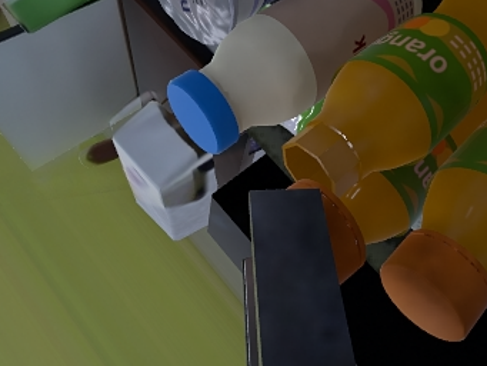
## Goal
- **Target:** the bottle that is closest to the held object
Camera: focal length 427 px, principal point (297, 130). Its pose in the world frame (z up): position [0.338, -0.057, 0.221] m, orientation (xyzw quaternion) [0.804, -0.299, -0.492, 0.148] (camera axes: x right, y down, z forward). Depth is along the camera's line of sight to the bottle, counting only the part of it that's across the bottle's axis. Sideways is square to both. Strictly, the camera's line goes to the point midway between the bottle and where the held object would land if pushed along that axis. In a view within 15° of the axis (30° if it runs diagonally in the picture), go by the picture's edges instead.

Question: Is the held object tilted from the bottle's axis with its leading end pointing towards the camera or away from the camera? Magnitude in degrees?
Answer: Away, 4°
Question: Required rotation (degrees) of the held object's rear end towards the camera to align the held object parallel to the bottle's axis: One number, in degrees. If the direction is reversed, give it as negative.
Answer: -4
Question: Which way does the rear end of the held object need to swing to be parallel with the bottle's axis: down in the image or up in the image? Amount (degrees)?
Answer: Down, 6°
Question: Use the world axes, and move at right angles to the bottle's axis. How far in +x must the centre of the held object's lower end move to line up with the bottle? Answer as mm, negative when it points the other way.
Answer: -10.8
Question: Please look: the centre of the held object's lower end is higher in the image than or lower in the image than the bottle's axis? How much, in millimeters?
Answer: Lower, 16.5 mm
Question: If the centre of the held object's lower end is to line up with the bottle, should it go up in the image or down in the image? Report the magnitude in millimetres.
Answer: Up, 16.5 mm
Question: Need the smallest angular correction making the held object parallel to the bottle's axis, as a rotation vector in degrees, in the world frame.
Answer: [6, -3, 0]
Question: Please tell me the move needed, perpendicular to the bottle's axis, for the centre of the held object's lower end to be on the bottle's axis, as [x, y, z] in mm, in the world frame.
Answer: [-10.8, 15.5, 0.0]
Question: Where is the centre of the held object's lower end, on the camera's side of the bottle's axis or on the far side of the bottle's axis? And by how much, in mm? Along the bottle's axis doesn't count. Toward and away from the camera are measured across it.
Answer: Camera's side, 9.1 mm
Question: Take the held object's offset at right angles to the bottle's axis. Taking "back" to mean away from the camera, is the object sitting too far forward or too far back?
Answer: too far forward
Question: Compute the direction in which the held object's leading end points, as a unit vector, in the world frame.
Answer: [-0.06, -0.10, -0.99]
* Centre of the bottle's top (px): (307, 173)
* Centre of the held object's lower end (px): (327, 223)
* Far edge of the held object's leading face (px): (309, 235)
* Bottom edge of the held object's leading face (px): (359, 267)
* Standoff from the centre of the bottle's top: 10.7 mm
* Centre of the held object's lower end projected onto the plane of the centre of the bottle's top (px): (349, 202)
